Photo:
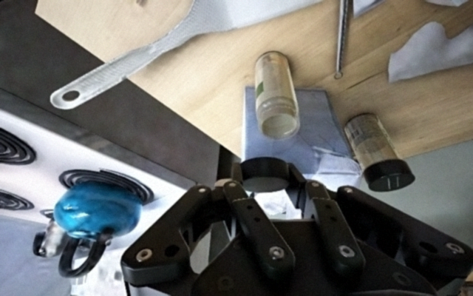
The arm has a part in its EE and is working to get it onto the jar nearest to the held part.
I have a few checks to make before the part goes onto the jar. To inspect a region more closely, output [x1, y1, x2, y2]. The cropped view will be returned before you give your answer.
[210, 90, 350, 230]
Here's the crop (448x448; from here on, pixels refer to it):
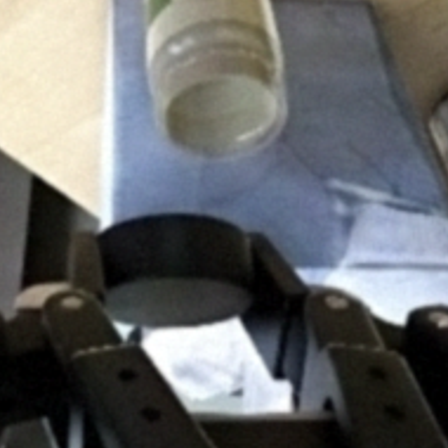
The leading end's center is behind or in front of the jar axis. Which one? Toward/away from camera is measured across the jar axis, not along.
Behind
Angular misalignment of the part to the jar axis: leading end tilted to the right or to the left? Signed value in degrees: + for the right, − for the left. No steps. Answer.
0
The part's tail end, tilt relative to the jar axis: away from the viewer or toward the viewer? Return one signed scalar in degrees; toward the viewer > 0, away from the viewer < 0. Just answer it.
-8
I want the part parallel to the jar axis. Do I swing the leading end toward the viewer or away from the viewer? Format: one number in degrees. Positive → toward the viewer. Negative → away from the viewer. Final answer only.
-8
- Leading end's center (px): (168, 247)
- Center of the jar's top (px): (220, 121)
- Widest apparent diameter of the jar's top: 132 px
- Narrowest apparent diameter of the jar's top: 88 px
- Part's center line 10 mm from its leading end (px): (170, 284)
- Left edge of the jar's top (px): (155, 128)
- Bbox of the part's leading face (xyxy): [90, 212, 249, 276]
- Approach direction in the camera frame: [0.03, -0.79, 0.61]
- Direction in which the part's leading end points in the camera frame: [0.01, -0.87, 0.49]
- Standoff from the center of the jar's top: 35 mm
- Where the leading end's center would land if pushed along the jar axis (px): (163, 146)
